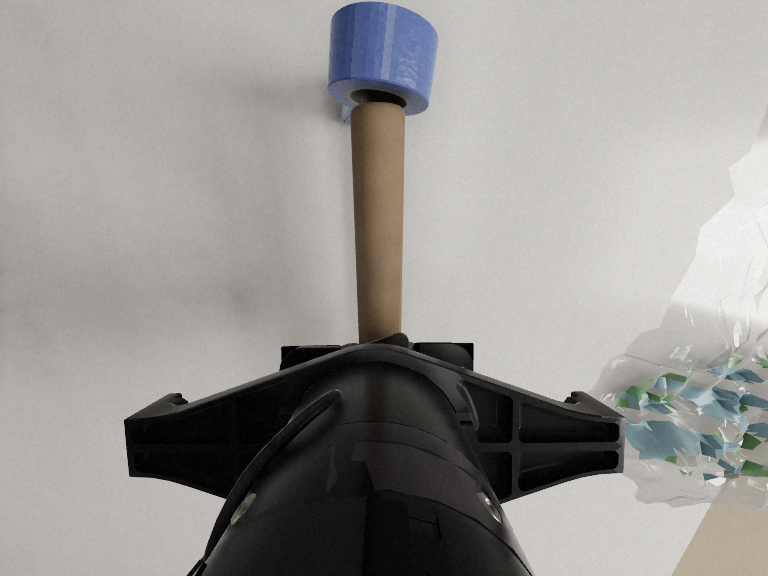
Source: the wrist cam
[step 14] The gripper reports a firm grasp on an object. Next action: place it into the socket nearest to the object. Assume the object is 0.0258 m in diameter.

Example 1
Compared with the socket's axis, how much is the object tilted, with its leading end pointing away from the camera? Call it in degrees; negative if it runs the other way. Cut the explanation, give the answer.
0
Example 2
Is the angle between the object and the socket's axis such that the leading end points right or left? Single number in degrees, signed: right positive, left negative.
-7
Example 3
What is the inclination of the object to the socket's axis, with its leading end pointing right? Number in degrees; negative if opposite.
-7
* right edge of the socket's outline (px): (406, 105)
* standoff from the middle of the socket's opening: 4 mm
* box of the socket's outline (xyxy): [350, 89, 406, 110]
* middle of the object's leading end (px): (377, 108)
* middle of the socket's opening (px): (378, 100)
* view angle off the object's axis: 76°
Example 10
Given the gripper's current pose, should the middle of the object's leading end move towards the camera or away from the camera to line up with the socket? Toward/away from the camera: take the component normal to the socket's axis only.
away
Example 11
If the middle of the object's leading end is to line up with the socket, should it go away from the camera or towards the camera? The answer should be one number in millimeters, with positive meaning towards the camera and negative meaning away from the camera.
-3
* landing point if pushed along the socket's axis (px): (378, 98)
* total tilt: 7°
